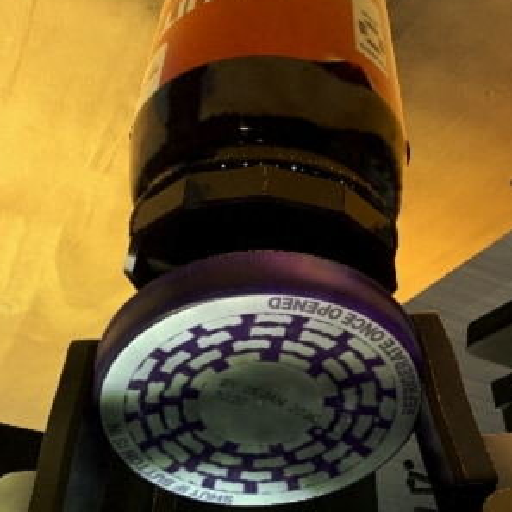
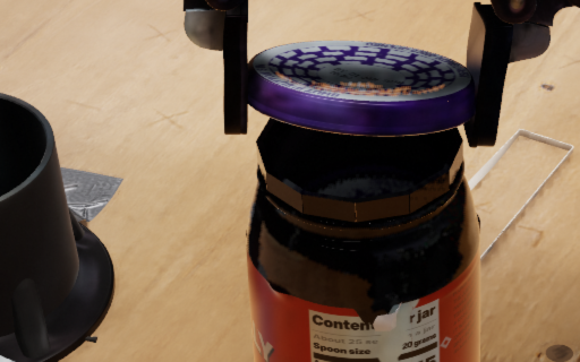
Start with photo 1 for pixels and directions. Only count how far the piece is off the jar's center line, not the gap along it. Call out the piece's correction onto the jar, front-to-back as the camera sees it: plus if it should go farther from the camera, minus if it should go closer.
-6.5 mm
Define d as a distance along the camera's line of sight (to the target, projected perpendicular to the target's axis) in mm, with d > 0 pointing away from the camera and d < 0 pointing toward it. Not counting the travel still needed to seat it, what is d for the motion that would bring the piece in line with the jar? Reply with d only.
-6.5
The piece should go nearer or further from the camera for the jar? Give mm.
Nearer, 6.5 mm.
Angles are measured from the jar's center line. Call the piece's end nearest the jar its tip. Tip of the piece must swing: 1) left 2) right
2
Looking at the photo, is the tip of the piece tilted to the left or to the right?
To the left.
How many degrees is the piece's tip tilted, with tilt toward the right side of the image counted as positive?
-5°
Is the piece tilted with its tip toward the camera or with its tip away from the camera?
It's tilted 18° with its tip away from the camera.
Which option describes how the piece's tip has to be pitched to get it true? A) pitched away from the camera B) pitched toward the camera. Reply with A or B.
B
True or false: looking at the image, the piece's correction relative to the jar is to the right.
False
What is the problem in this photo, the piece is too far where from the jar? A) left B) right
B
